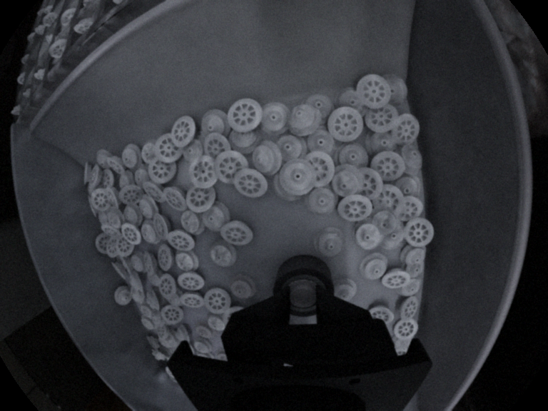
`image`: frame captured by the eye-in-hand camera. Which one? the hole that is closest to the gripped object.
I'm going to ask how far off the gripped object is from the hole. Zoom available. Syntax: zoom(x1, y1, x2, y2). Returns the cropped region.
zoom(240, 240, 340, 340)
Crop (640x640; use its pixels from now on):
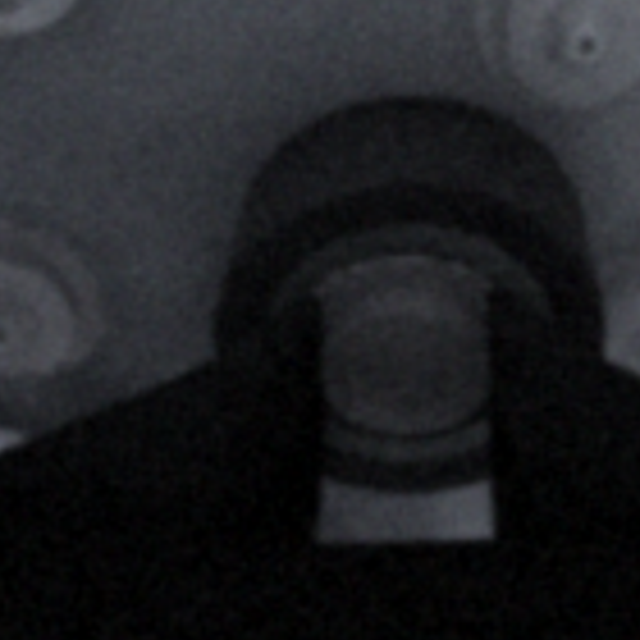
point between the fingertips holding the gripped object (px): (405, 336)
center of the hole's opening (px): (409, 350)
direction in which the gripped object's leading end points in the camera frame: [0.12, -0.32, 0.94]
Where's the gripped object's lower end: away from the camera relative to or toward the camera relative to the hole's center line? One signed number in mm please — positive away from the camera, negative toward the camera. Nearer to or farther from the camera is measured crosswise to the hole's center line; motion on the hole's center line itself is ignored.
-6.9
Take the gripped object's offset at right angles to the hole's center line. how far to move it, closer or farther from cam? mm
farther, 6.9 mm
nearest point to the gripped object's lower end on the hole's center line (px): (408, 381)
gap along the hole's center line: 7.0 mm
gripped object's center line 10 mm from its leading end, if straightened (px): (405, 384)
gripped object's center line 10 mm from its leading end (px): (405, 392)
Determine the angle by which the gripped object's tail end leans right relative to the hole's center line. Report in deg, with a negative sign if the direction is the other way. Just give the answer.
0.2
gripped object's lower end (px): (406, 337)
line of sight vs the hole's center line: 34.9°
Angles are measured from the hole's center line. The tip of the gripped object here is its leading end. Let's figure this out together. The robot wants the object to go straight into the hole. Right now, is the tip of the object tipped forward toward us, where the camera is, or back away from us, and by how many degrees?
Forward toward us, 7.5 degrees.
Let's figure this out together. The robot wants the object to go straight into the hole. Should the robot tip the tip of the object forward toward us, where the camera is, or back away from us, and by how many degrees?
Back away from us, 7.5 degrees.
